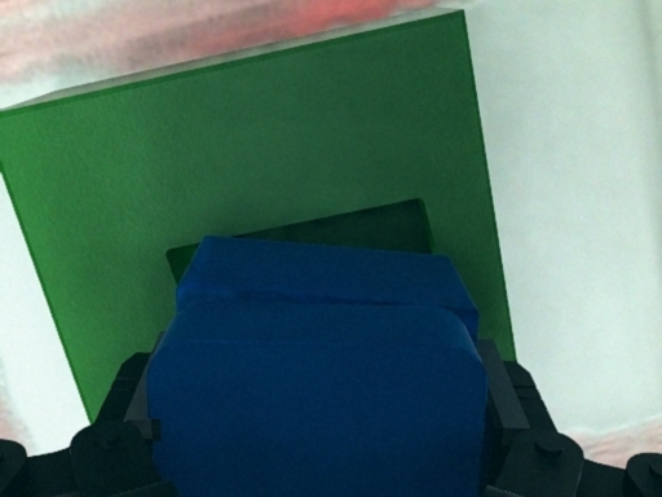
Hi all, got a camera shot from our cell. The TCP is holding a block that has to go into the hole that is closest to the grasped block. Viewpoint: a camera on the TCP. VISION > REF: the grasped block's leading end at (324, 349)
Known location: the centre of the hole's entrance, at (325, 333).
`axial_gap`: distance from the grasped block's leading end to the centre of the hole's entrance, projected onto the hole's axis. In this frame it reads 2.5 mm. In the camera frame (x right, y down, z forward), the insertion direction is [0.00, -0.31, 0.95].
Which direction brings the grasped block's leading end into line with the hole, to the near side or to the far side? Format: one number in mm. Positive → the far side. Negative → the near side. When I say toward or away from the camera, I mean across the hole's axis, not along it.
-3.7

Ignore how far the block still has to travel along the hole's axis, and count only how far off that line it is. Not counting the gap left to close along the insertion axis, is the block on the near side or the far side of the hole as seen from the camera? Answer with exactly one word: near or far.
far

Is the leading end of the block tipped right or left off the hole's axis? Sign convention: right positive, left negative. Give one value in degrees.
-0.8

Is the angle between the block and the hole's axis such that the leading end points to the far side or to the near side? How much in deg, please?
far side, 1.3°

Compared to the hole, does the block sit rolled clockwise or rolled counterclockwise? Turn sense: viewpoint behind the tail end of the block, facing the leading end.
clockwise

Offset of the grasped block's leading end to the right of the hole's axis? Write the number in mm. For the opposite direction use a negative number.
-0.2
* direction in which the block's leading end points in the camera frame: [-0.01, -0.29, 0.96]
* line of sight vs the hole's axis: 24.6°
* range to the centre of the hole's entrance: 20.2 cm
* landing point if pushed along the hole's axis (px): (324, 345)
